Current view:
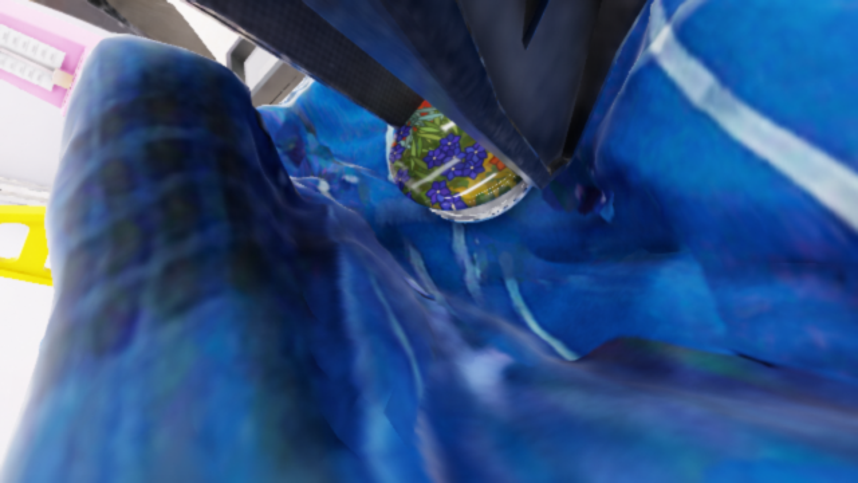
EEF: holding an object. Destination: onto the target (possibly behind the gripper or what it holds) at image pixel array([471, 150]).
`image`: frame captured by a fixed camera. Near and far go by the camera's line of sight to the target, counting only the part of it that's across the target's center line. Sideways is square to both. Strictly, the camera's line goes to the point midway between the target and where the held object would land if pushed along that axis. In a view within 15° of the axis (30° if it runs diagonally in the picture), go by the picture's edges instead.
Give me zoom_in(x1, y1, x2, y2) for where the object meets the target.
zoom_in(340, 20, 610, 290)
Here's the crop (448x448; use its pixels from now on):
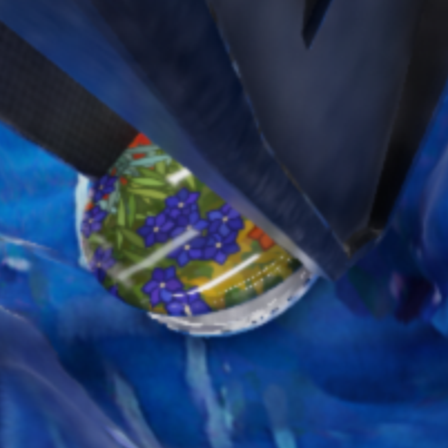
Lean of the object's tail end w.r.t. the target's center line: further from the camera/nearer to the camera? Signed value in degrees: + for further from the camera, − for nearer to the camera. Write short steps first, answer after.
Leading end at (204, 200)
10 mm back along its center line: (185, 154)
If it were straight, that would be at (175, 169)
The difference has a component of 4.5 px further from the camera
At about 5.21 px/mm, that's 4.5 / 5.21 = 0.9 mm
Its tail end leans asin(0.9 / 10) = 5° that way, so its leading end points nearer to the camera
Answer: 5
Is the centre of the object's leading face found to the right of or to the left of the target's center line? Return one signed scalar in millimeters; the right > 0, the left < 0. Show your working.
Leading end at (204, 200), target at (217, 217)
Gap along the axis ≈ 6.5 mm
Pushed straight on, it lands at (220, 217)
Its miss has a component of 2.3 px to the right
Scale that way ≈ 6.05 px/mm
Offset = 2.3 / 6.05 = 0.4 mm
Answer: 0.4
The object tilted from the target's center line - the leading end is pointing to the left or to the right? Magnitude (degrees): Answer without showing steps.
Left, 14°
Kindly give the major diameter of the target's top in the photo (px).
255 px
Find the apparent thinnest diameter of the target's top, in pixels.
199 px
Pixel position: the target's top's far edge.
(156, 152)
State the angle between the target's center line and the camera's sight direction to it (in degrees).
36°
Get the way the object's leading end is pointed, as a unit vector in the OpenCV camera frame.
[0.37, 0.40, 0.84]
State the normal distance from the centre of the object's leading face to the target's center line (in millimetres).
0.7 mm
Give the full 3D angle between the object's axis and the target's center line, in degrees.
15°
